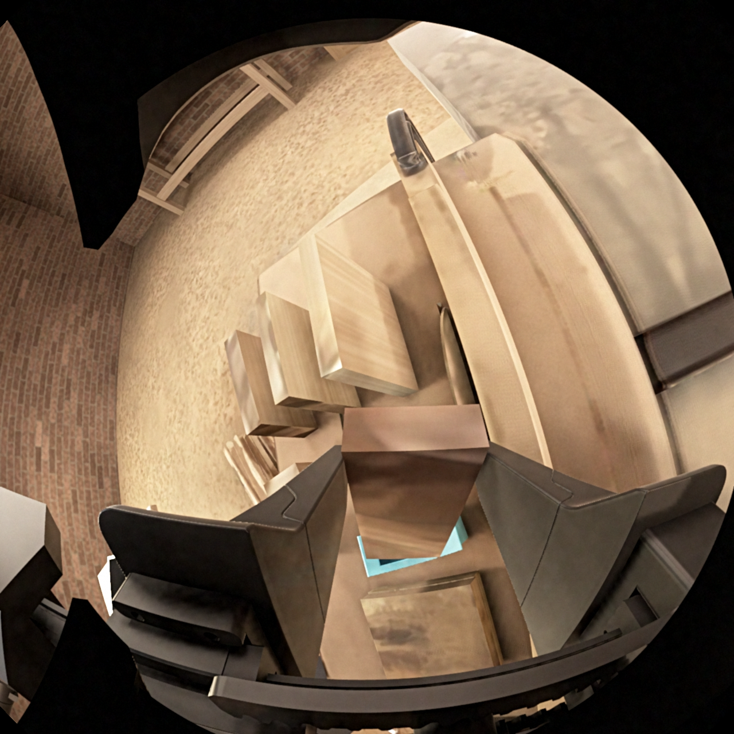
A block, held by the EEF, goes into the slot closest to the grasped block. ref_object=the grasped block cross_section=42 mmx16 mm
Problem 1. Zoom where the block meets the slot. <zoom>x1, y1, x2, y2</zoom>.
<zoom>230, 334, 630, 734</zoom>
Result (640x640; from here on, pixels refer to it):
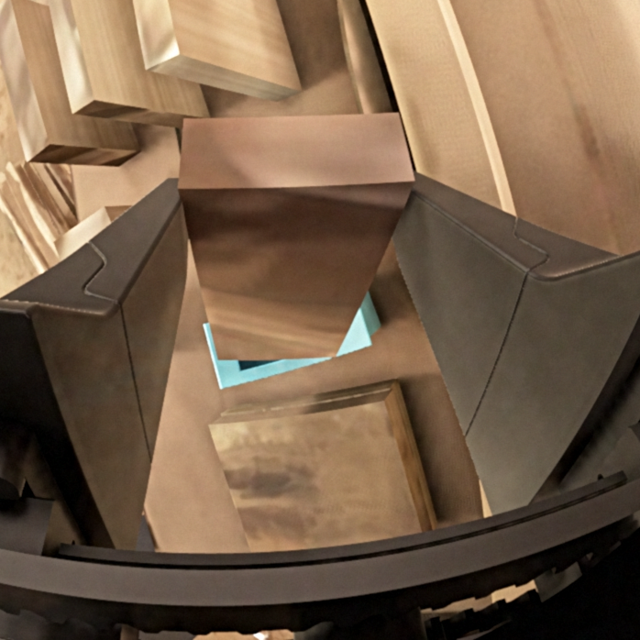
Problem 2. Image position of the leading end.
(276, 339)
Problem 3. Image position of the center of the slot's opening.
(283, 340)
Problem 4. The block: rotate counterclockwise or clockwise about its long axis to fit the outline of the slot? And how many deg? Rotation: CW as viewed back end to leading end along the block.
14.6° counterclockwise
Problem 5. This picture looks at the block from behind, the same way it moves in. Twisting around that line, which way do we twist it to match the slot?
Counterclockwise.
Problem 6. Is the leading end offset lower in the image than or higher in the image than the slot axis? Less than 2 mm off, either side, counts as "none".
none
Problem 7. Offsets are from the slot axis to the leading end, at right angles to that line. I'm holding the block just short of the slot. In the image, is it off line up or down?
up
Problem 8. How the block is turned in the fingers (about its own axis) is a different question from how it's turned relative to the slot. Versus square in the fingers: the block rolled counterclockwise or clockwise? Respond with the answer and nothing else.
Clockwise
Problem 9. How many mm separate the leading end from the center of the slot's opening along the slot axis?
Hard to tell when looking along the axis: probably 21 to 46 mm. A side view would help.
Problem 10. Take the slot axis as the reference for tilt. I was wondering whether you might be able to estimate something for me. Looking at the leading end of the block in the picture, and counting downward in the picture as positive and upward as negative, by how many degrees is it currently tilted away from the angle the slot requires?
+16.9°
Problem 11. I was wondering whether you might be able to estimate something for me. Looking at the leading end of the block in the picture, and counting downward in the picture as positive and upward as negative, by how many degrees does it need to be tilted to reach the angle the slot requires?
-16.9°
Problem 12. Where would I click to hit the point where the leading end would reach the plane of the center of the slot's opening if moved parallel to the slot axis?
(275, 339)
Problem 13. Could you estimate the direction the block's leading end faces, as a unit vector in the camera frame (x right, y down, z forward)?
[0.06, 0.72, 0.69]
